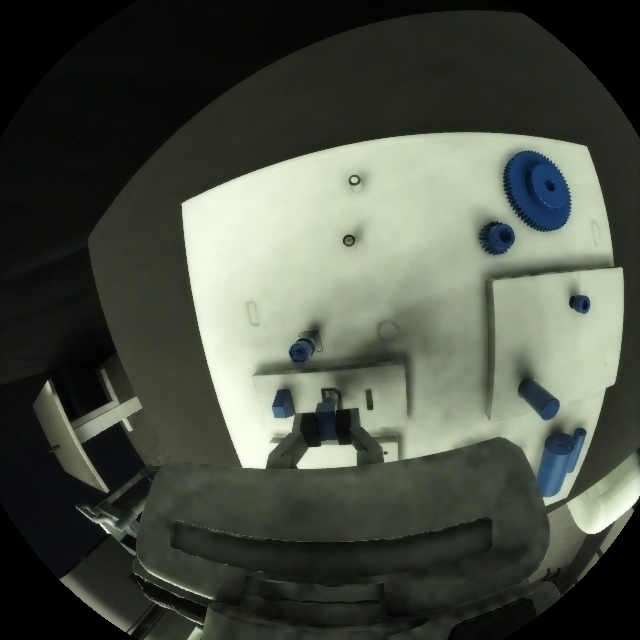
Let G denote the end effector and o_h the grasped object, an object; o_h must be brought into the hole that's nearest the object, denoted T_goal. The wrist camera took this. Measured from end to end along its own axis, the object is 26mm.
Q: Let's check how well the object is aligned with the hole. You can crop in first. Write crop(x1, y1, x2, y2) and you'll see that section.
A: crop(280, 350, 380, 450)
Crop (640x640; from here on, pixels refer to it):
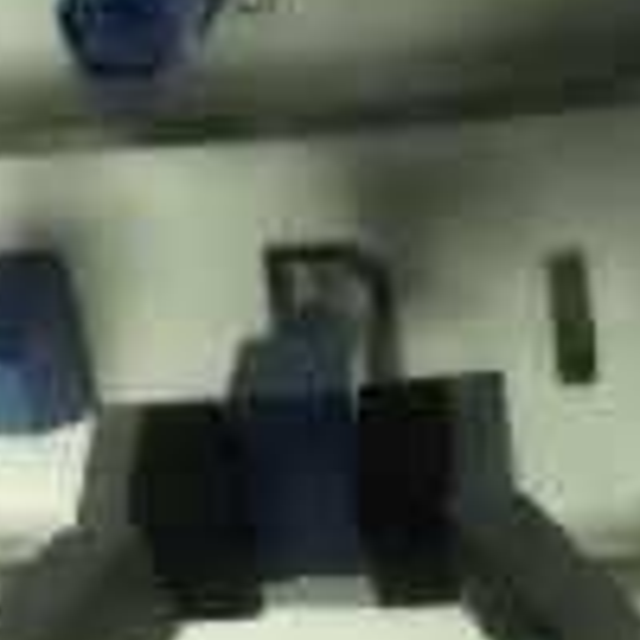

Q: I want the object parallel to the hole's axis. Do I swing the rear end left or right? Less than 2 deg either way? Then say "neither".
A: Left

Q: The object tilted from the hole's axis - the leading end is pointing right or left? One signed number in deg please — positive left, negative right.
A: 6

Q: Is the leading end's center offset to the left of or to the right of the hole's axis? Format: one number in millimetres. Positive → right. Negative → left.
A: 0.5

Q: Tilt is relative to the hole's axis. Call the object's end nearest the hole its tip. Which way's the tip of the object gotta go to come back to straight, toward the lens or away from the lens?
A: Toward

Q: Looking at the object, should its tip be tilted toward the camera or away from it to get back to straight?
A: toward
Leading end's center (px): (323, 374)
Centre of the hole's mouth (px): (336, 330)
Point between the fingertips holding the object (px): (311, 418)
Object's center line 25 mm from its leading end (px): (303, 490)
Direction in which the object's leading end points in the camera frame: [0.12, -0.13, 0.99]
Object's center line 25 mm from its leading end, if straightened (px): (272, 498)
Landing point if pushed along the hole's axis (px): (341, 329)
